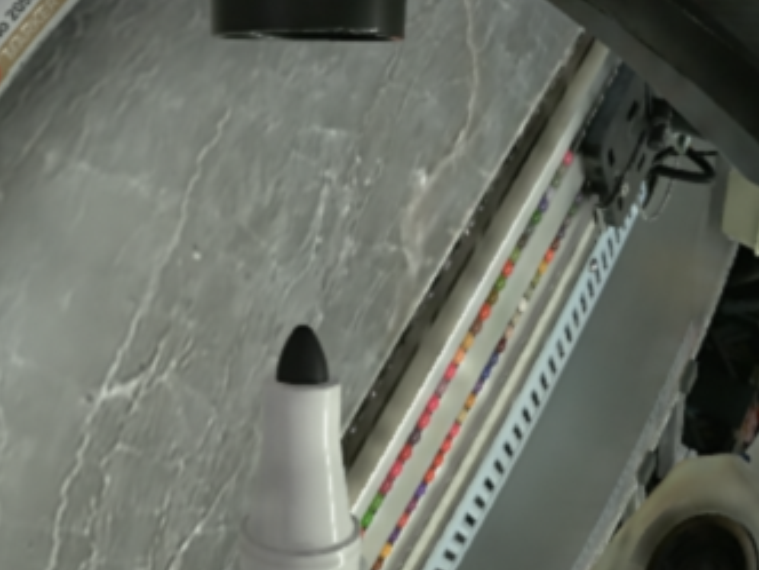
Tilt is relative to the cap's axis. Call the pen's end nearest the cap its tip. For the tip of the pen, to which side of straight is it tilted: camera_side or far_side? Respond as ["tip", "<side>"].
["tip", "far_side"]
